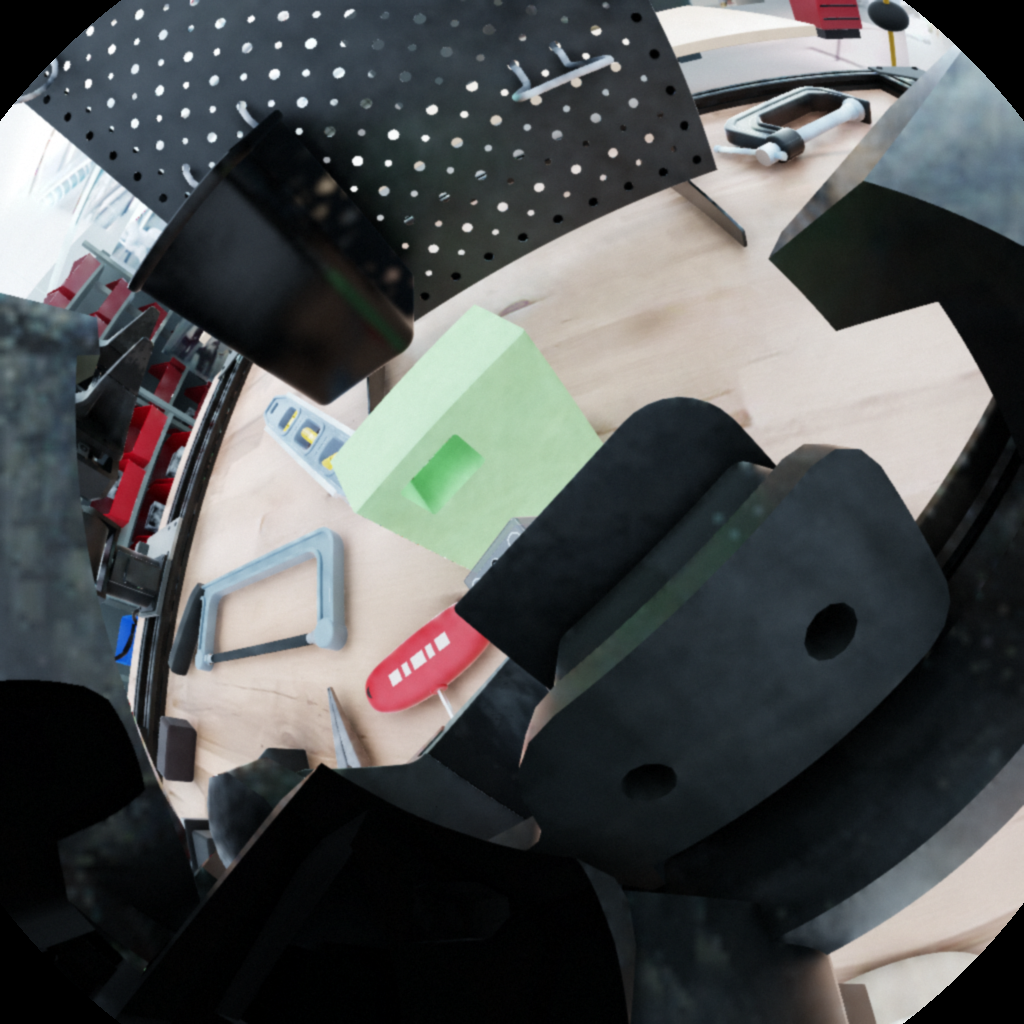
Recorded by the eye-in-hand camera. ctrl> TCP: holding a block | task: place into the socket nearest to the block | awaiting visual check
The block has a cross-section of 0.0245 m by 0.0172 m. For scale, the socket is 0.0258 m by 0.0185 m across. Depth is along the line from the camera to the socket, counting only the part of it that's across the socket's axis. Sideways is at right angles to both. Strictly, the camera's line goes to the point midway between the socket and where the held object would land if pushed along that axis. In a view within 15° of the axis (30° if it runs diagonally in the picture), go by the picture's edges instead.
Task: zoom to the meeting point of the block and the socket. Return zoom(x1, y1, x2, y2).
zoom(380, 400, 610, 630)
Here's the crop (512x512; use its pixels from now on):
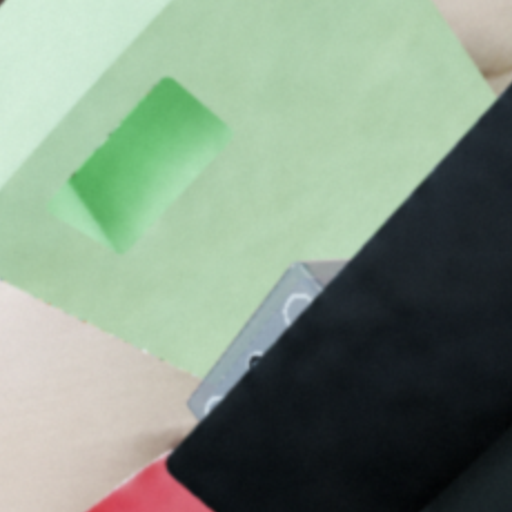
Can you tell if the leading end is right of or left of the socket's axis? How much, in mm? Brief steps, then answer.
Leading end at [276, 328], socket at [142, 169]
Gap along the axis ≈ 36.7 mm
Pushed straight in, it lands at [143, 166]
Its miss has a component of 2.7 px right
Scale that way ≈ 6.88 px/mm
Offset = 2.7 / 6.88 = 0.4 mm
Answer: 0.4 mm right
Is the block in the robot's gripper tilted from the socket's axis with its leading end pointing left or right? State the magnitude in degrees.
0°
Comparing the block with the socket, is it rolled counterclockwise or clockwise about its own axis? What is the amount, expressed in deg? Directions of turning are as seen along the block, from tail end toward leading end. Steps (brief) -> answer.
Across its leading end, its midline runs from [224, 394] to [334, 254]
Matched to the socket, that would run from [206, 395] to [349, 258]
So it's rolled about 20° counterclockwise
Answer: 20° counterclockwise
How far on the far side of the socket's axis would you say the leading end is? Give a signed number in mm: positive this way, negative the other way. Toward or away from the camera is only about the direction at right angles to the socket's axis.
-0.4
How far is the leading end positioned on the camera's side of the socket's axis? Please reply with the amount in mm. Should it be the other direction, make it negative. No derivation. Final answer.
0.4
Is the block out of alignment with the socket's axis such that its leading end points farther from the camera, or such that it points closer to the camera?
closer
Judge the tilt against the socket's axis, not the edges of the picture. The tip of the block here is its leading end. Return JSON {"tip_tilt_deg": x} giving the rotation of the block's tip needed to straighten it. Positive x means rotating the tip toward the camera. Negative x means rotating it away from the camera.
{"tip_tilt_deg": -13}
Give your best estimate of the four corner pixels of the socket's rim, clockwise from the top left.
[166, 72], [237, 133], [122, 256], [42, 208]
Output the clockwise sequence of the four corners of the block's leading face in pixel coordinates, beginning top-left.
[291, 256], [371, 253], [264, 385], [179, 403]
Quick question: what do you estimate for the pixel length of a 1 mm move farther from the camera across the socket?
5.0
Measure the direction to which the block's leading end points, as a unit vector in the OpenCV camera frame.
[-0.60, -0.69, 0.41]
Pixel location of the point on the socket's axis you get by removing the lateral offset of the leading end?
[275, 331]
